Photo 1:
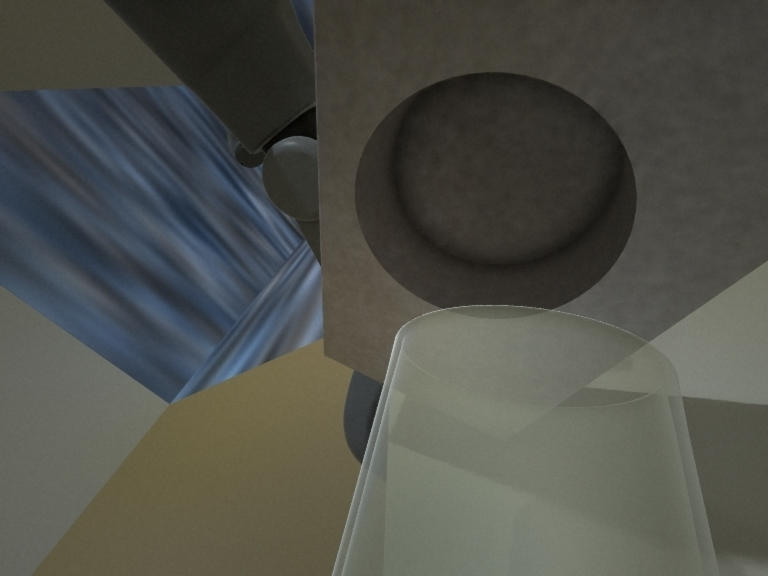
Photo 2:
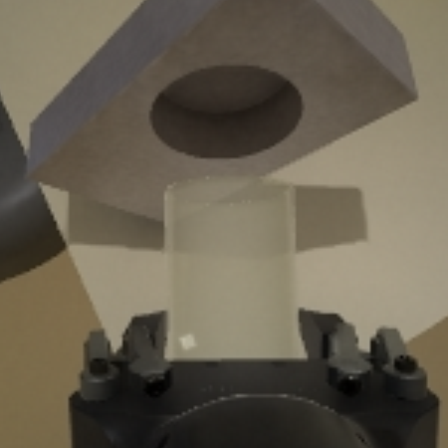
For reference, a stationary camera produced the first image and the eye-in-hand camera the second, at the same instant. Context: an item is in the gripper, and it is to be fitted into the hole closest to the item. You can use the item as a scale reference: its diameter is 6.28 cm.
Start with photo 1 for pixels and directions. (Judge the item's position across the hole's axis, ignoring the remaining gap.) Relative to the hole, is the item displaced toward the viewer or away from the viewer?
Away from the viewer
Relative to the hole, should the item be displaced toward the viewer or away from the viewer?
Toward the viewer
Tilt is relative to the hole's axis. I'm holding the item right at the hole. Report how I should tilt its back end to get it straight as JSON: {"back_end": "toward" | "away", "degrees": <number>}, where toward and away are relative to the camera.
{"back_end": "toward", "degrees": 13}
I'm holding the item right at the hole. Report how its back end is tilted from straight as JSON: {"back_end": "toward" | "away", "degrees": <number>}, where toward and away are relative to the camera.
{"back_end": "away", "degrees": 13}
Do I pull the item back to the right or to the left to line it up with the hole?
left
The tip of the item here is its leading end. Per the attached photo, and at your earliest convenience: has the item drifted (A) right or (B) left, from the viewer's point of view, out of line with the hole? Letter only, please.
A
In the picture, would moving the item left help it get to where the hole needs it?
Yes
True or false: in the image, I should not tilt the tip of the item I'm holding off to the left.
True
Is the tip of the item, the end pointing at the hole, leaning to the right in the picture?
No
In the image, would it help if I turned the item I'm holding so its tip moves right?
Yes
